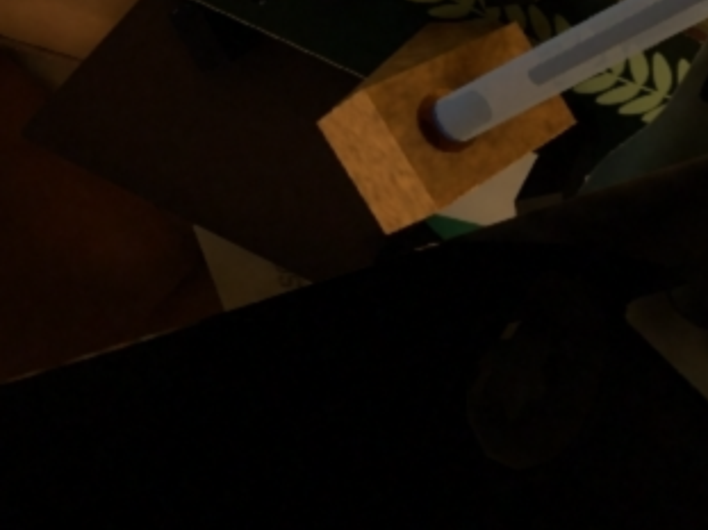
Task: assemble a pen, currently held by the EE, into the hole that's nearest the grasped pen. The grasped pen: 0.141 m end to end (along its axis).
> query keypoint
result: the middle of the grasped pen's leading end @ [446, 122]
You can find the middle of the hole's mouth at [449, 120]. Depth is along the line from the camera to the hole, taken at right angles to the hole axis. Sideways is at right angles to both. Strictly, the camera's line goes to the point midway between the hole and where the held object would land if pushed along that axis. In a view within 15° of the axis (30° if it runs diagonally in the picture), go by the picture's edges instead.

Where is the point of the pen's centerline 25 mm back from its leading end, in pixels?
[539, 74]
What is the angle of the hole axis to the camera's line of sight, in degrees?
26
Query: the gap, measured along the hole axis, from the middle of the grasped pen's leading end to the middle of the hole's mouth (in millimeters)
3.1
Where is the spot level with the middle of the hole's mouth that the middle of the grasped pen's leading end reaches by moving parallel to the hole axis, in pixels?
[439, 126]
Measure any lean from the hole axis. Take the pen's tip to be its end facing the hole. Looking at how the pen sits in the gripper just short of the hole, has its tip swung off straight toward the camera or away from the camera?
Its tip has swung 15° toward the camera.
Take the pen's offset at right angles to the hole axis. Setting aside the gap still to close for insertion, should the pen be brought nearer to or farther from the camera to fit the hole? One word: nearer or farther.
farther
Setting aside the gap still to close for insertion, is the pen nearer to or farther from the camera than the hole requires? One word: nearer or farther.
nearer
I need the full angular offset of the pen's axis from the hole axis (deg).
15
